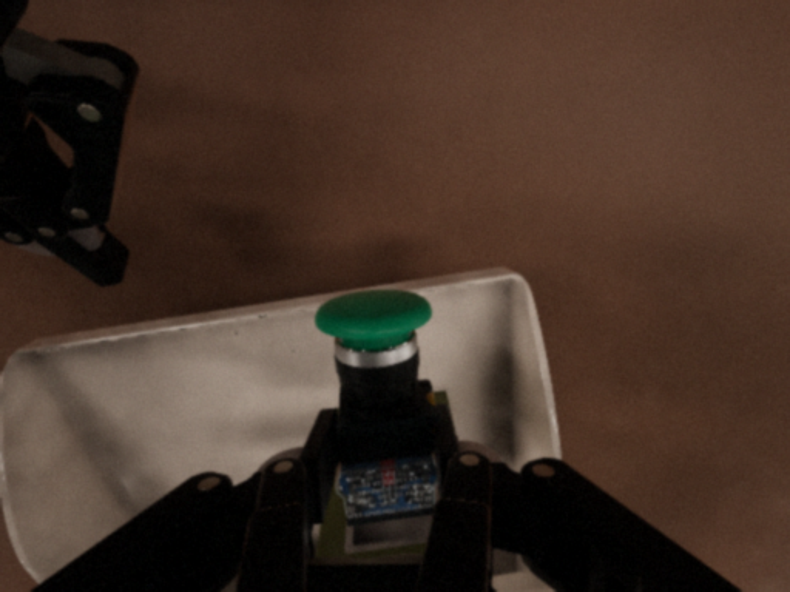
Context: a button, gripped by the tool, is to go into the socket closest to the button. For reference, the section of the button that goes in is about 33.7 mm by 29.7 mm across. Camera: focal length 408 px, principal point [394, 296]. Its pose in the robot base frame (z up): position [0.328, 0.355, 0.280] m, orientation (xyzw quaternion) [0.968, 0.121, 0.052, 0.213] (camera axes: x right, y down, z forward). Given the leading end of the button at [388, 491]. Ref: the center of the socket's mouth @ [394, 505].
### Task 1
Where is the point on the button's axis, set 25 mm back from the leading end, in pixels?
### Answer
[383, 436]

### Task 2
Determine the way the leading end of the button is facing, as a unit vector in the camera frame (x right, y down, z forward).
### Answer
[0.07, 0.96, 0.27]

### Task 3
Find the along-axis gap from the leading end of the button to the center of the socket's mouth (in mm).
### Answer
19.0

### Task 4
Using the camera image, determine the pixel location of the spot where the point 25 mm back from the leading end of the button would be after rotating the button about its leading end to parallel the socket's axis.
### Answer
[377, 444]

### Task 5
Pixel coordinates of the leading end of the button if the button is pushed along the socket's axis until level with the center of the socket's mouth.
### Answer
[396, 522]

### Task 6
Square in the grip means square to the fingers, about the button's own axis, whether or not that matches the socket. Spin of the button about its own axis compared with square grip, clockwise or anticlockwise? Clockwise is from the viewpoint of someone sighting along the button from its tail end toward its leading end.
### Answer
Anticlockwise

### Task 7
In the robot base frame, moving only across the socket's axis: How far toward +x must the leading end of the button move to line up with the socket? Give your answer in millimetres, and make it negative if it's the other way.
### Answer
-0.3

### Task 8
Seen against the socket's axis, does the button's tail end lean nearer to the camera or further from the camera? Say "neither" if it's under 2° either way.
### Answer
Further

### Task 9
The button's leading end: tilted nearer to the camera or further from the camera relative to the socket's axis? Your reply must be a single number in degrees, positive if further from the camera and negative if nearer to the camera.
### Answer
-8

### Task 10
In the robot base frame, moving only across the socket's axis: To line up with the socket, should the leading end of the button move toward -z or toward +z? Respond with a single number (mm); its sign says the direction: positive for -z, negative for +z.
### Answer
8.3

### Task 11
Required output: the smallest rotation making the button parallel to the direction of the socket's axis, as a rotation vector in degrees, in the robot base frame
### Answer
[9, 4, 6]

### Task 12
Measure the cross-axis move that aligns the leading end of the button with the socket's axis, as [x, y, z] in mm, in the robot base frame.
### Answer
[-0.3, -0.1, -8.3]

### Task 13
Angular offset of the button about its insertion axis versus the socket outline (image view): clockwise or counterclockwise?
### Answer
counterclockwise

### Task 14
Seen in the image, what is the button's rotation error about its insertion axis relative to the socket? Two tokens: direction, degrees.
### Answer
anticlockwise 5

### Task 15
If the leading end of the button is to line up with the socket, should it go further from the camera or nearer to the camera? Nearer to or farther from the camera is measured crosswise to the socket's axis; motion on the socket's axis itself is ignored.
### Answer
Further

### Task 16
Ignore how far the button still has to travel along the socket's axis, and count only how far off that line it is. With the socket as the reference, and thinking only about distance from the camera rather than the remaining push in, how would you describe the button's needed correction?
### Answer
Further from the camera

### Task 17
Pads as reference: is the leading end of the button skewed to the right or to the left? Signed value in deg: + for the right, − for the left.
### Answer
0

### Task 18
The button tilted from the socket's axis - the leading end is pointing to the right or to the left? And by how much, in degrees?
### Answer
7° left
